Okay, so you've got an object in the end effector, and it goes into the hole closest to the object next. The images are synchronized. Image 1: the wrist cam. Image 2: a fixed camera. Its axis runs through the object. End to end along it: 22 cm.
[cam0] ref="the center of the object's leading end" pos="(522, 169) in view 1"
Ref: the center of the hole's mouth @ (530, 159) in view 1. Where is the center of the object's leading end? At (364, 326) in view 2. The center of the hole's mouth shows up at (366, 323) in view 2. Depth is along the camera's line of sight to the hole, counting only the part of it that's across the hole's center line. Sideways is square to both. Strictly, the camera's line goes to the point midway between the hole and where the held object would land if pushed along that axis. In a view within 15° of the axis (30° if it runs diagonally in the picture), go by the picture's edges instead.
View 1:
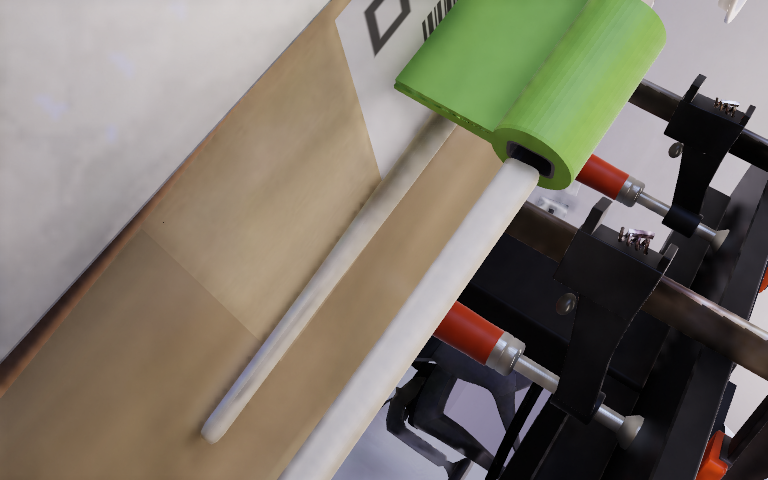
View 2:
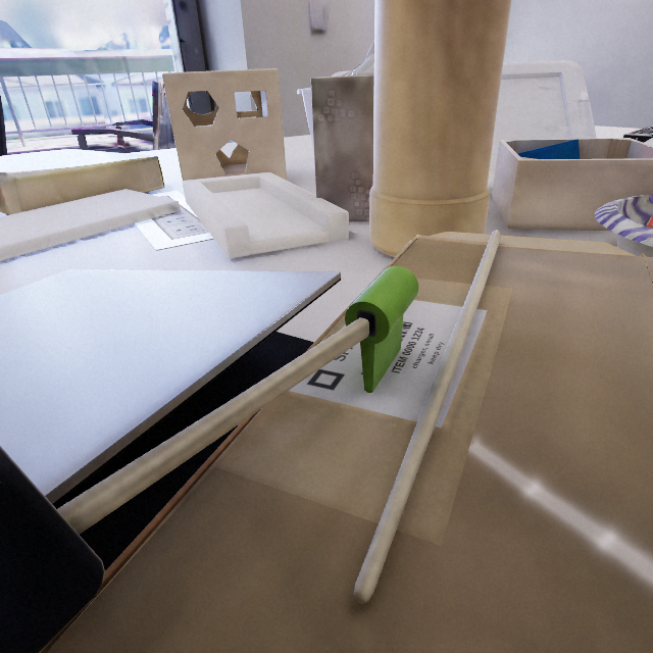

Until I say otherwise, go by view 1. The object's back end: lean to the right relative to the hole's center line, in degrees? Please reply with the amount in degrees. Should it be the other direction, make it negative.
0
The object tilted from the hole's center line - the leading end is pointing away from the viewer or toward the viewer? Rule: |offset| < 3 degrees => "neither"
away
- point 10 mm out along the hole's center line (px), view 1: (493, 212)
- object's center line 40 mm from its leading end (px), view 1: (372, 387)
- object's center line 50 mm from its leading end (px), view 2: (225, 416)
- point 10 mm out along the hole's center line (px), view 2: (352, 340)
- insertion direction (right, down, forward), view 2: [0.45, -0.46, 0.77]
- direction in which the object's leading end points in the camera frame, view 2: [0.62, -0.36, 0.69]
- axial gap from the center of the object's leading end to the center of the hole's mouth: 0.19 cm
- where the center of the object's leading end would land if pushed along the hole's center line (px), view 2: (367, 323)
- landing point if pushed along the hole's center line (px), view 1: (529, 160)
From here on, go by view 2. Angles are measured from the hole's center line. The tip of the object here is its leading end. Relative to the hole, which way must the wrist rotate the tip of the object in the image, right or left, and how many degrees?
Left, 11 degrees
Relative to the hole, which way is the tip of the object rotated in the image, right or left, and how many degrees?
Right, 11 degrees
